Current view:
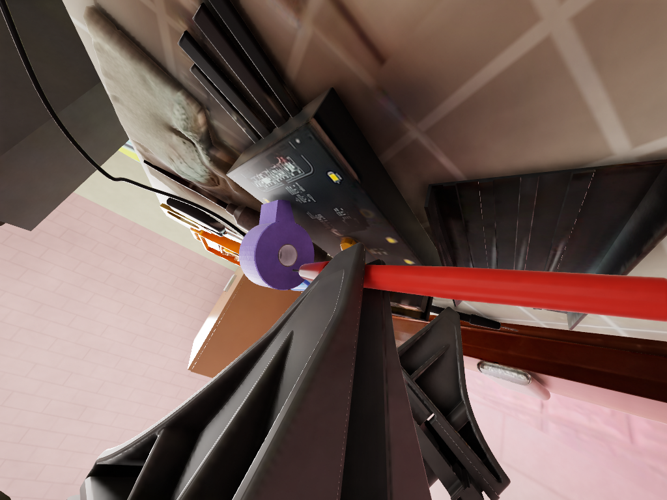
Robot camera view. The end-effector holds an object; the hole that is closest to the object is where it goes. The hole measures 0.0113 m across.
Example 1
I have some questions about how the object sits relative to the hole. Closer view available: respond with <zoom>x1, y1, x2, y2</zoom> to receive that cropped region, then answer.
<zoom>260, 210, 360, 310</zoom>
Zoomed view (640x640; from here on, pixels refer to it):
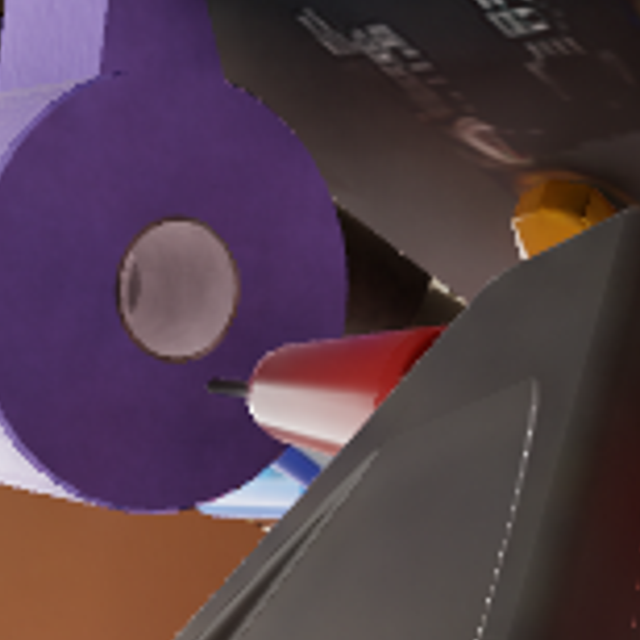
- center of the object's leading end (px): (206,386)
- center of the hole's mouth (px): (179,289)
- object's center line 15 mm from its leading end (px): (295,393)
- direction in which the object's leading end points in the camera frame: [-0.60, 0.04, 0.80]
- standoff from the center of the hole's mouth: 1.8 mm
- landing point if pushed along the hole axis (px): (194,384)
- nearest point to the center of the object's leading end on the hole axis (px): (191,289)

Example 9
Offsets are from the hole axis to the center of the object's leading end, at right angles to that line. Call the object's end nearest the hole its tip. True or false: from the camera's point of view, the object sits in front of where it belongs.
False

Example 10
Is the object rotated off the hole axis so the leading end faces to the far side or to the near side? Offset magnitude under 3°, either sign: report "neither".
far side

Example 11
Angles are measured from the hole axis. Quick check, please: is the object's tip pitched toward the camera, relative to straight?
No

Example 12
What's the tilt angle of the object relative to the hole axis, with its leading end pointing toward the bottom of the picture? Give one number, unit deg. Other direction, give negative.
1

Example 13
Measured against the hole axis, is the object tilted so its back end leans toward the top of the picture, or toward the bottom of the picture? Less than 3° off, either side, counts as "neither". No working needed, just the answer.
neither
